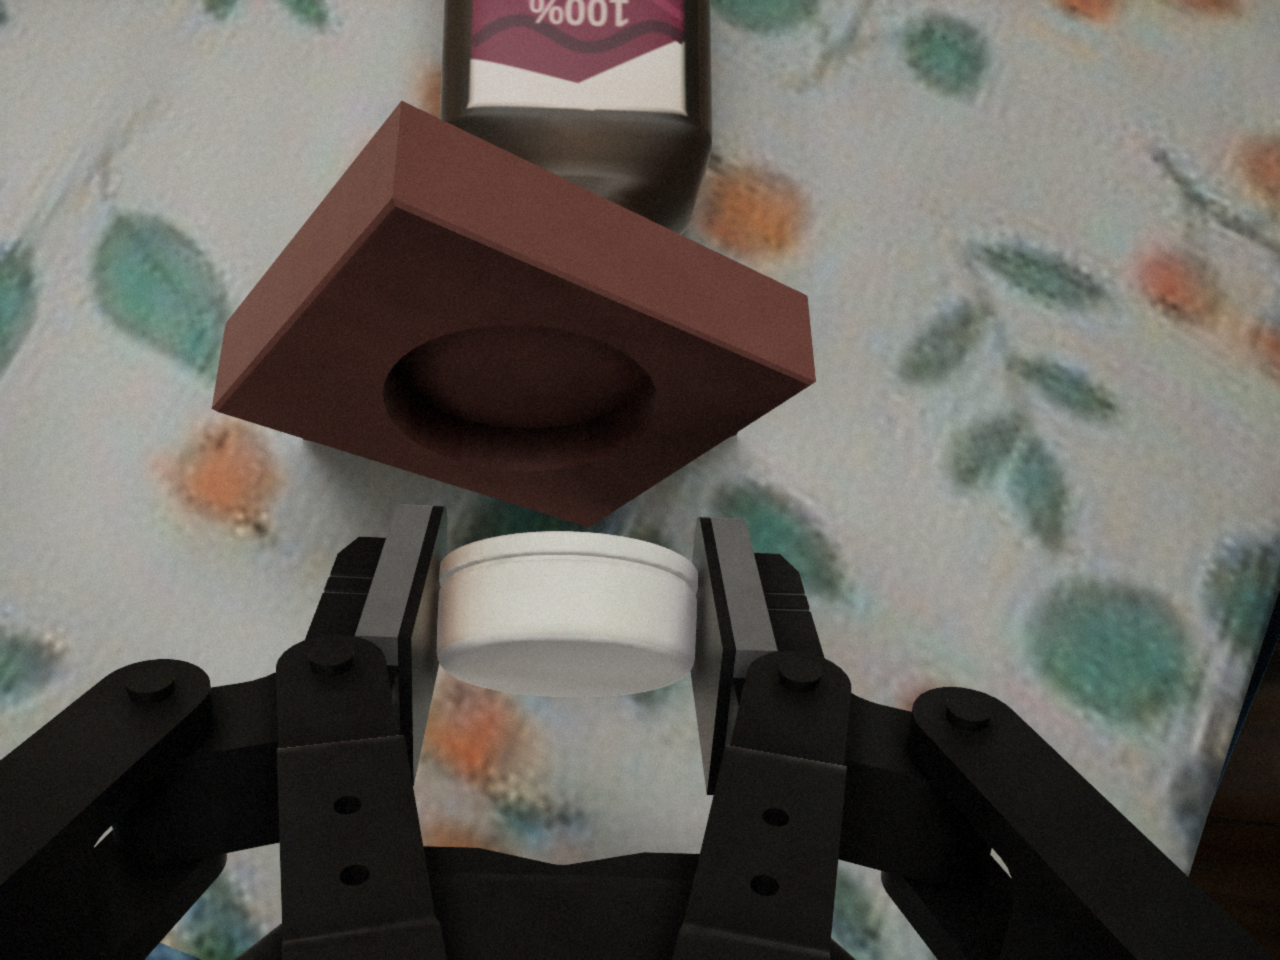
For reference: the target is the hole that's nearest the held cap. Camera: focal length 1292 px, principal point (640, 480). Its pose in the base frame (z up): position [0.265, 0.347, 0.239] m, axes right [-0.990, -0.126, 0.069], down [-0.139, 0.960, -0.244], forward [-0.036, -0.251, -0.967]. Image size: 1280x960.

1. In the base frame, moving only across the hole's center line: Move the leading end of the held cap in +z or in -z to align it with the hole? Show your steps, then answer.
Move right ≈ -7.7 mm, along [-0.99, -0.12, -0.01]
Move away from the camera ≈ 3.7 mm, along [-0.02, 0.25, -0.97]
z: -7.7 × -0.01 + 3.7 × -0.97 = -3.5 mm
Answer: -z
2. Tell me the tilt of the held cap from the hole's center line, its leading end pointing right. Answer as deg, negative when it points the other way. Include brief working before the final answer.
Leading end at (569, 573)
10 mm back along its center line: (566, 641)
If it were straight, that would be at (568, 638)
The difference has a component of 1.4 px left
At about 7.09 px/mm, that's 1.4 / 7.09 = 0.2 mm
Its back end leans asin(0.2 / 10) = 1° that way, so its leading end points right
Answer: +1
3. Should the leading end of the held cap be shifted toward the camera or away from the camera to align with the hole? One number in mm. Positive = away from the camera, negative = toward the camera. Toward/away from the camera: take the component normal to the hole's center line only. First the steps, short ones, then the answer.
Leading end at (569, 573), hole at (521, 404)
Gap along the axis ≈ 30.9 mm
Pushed straight in, it lands at (570, 393)
Its miss has a component of 12.6 px toward the camera
Scale that way ≈ 3.4 px/mm
Offset = 12.6 / 3.4 = 3.7 mm
Answer: +3.7
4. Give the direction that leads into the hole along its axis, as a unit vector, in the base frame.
[0.12, -0.96, -0.25]
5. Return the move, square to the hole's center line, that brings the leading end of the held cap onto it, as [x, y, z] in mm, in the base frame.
[7.5, 1.9, -3.5]
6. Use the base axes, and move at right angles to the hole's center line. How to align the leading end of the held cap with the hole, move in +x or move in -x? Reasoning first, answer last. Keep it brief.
Move right ≈ -7.7 mm, along [-0.99, -0.12, -0.01]
Move away from the camera ≈ 3.7 mm, along [-0.02, 0.25, -0.97]
x: -7.7 × -0.99 + 3.7 × -0.02 = 7.5 mm
Answer: +x
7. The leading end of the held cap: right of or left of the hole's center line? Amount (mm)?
right, 7.7 mm
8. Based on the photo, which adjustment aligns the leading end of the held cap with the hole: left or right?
left
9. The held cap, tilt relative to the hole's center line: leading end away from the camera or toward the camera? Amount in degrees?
toward, 7 degrees
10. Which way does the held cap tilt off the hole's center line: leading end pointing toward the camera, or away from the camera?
toward
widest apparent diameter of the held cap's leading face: 261 px
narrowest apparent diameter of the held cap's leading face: 81 px
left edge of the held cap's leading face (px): (437, 569)
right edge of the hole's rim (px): (657, 407)
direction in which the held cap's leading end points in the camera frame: [0.01, -0.93, 0.38]
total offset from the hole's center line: 8.5 mm
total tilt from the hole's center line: 7 degrees
